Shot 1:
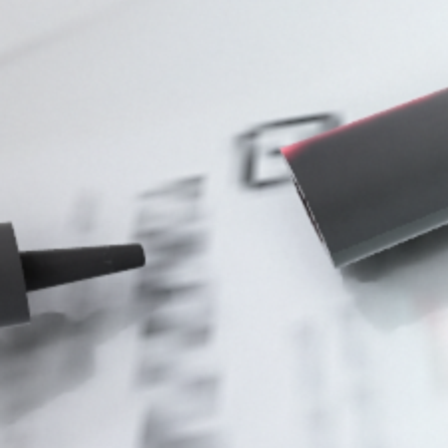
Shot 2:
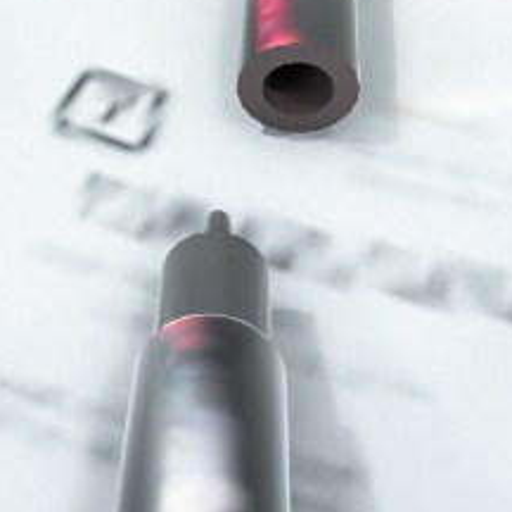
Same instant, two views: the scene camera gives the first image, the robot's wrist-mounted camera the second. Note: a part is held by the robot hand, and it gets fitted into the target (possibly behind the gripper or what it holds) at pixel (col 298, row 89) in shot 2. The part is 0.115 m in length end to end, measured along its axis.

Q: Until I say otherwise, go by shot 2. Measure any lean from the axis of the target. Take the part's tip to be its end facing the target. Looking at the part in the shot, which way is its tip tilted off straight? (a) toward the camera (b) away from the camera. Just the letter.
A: b
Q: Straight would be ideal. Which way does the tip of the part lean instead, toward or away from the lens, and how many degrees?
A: Away from the lens, 19°
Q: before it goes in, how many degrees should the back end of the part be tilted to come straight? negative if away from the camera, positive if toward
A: -19°
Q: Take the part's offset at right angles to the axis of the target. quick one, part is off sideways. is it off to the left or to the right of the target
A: to the left
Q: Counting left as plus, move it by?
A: -8.7 mm
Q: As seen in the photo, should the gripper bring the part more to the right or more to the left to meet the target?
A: It should bring it more to the right.
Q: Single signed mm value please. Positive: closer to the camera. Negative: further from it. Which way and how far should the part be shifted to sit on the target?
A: 3.9
